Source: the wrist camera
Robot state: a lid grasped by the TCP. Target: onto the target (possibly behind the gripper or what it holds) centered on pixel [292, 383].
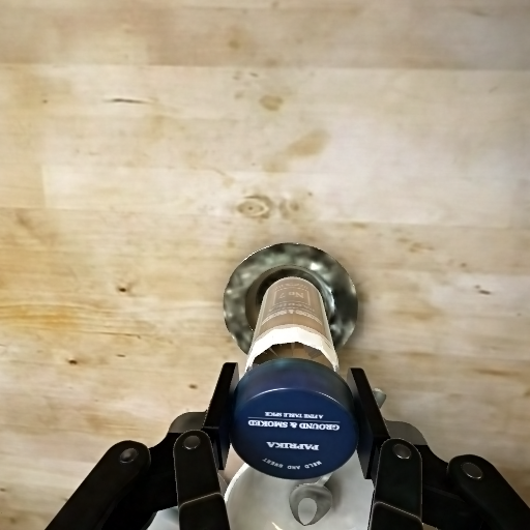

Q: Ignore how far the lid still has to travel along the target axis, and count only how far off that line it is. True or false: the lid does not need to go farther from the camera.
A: True
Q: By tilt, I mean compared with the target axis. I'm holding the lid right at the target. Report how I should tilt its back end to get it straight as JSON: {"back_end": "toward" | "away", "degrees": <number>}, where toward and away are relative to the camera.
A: {"back_end": "toward", "degrees": 10}
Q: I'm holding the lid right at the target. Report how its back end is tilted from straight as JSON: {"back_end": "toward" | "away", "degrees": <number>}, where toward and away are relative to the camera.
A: {"back_end": "away", "degrees": 10}
